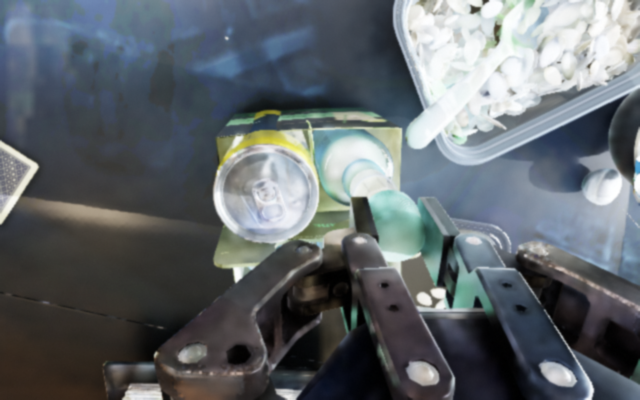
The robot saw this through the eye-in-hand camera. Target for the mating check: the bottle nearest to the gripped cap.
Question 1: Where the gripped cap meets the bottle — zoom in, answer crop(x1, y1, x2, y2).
crop(320, 150, 430, 260)
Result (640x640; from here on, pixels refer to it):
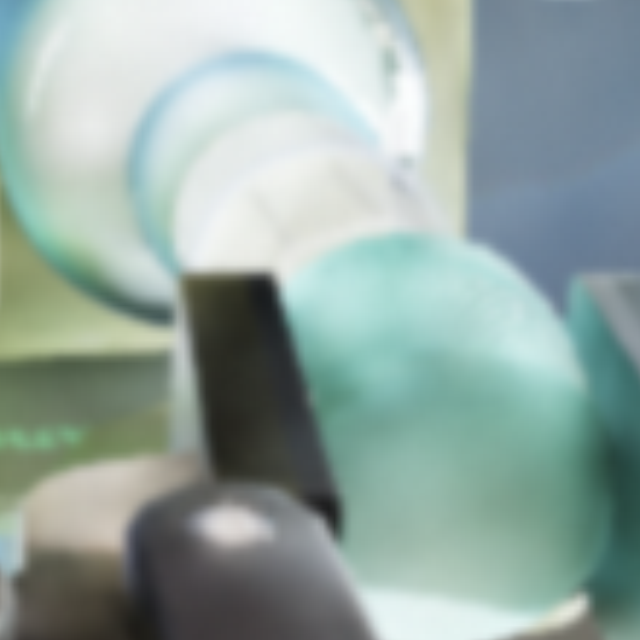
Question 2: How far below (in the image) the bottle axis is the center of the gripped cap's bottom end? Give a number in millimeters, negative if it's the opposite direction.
-0.3
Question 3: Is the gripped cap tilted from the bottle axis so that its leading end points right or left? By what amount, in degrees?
right, 6 degrees
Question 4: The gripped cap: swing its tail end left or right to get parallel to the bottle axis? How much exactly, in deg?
right, 6 degrees
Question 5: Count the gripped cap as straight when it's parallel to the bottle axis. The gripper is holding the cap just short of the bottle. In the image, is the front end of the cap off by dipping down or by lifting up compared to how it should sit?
up
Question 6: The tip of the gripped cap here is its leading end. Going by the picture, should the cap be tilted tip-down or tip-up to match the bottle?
tip-down
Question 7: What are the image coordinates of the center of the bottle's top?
(364, 331)
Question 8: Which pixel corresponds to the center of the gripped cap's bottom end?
(398, 375)
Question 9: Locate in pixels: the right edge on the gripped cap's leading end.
(556, 377)
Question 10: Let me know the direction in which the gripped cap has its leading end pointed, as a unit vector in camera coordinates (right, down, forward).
[0.00, -0.42, 0.91]
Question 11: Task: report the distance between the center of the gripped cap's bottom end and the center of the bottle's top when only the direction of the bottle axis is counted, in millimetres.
10.6 mm
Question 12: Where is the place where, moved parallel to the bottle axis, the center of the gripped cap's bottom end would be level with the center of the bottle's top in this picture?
(364, 328)
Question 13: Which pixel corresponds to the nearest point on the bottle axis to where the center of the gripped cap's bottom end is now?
(398, 378)
